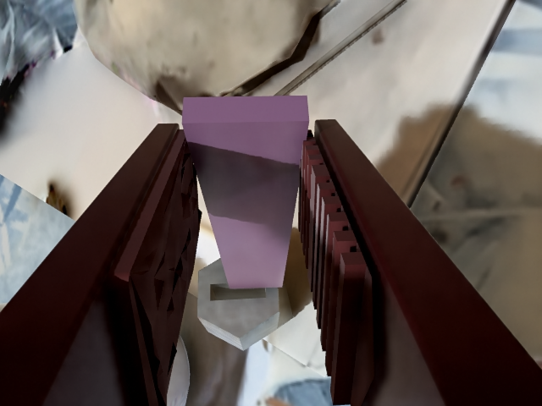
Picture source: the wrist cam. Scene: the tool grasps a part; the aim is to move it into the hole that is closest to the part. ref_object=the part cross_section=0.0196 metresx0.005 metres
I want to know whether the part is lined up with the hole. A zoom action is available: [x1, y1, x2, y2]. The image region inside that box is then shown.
[160, 200, 310, 350]
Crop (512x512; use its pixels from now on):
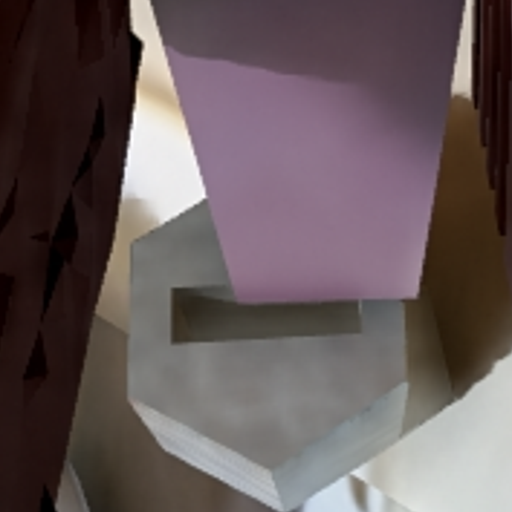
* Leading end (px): (327, 278)
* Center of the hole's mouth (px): (266, 310)
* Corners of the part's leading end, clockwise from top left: (237, 258), (415, 253), (417, 297), (237, 303)
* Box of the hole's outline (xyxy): [171, 277, 362, 344]
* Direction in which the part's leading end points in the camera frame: [-0.02, 0.43, 0.90]
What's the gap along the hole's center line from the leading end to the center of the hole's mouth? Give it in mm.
Hard to tell when looking along the axis: about 0 to 13 mm. A look from the side would settle it.
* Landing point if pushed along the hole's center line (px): (327, 285)
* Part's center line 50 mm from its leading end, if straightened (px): (315, 106)
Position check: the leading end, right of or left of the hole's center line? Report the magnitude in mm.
Right, 7 mm
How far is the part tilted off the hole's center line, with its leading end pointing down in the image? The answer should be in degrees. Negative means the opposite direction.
0
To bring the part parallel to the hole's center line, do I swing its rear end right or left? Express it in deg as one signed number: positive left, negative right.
0
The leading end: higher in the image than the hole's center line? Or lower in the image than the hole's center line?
Higher
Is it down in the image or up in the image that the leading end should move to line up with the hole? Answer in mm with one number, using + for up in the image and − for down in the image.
-3
